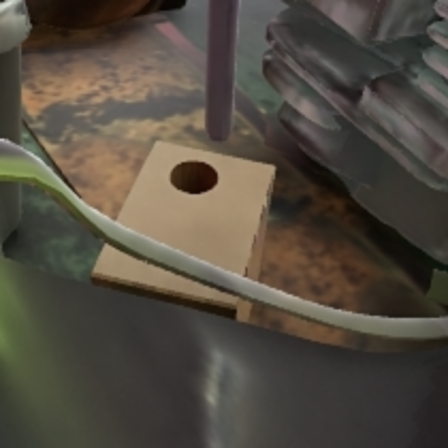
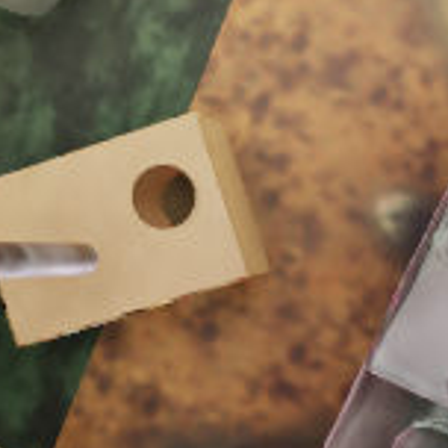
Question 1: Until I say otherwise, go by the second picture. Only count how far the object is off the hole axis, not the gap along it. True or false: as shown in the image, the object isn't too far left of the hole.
False

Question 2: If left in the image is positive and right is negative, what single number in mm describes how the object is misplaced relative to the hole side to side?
+9.0 mm

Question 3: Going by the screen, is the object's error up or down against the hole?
The error is down on the screen.

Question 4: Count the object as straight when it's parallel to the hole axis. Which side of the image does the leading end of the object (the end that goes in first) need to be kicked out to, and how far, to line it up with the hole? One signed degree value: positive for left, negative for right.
6°

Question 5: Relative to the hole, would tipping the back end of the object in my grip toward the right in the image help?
Yes

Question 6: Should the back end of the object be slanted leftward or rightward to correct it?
It should be slanted rightward.
